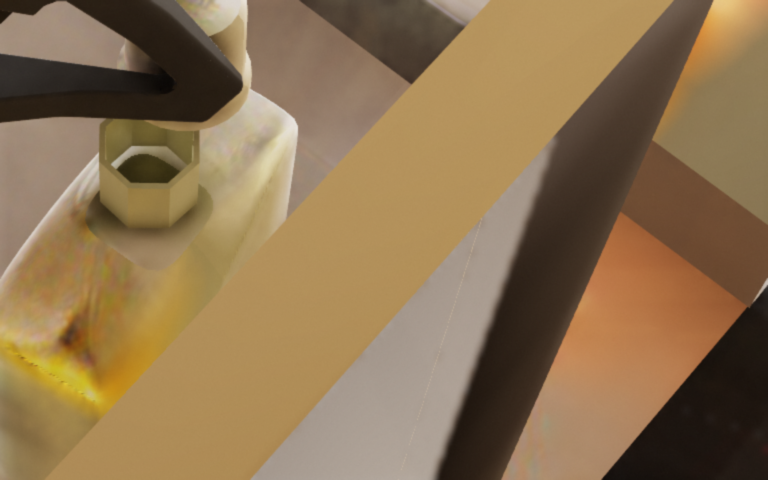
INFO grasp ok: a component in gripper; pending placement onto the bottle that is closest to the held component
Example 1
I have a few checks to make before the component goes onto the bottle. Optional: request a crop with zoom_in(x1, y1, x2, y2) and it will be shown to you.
zoom_in(0, 0, 280, 280)
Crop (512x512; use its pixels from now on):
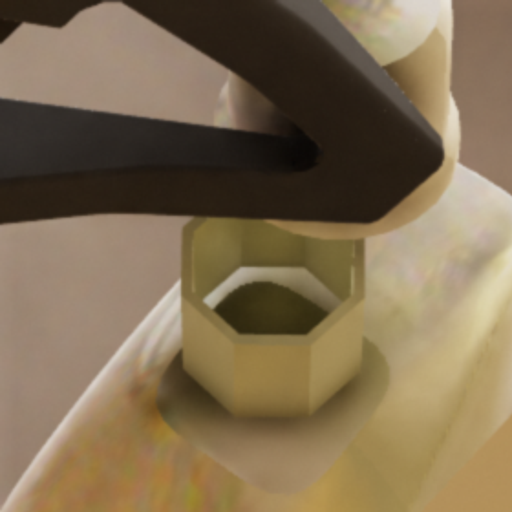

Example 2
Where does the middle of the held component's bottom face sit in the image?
(336, 145)

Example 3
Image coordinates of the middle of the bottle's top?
(273, 262)

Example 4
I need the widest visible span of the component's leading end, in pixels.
246 px

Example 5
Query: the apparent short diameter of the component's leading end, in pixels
185 px

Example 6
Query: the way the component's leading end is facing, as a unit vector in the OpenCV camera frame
[-0.10, 0.60, 0.80]

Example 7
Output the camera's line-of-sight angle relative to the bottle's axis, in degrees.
27 deg

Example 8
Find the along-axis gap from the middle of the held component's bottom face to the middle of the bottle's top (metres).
0.0165 m

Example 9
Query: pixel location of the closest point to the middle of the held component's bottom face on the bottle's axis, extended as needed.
(274, 201)

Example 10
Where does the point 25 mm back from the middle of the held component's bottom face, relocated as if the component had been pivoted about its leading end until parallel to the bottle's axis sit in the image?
(340, 43)

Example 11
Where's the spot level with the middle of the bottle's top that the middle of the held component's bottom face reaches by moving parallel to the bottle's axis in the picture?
(333, 207)

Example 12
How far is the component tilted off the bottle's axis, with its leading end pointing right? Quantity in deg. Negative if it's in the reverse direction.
0

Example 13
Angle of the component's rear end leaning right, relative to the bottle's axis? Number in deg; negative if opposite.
0

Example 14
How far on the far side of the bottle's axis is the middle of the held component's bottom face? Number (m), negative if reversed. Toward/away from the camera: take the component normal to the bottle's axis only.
0.0080

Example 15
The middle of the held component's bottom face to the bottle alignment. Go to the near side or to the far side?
near side

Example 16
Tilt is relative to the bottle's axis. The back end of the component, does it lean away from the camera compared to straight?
Yes

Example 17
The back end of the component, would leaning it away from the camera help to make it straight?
No
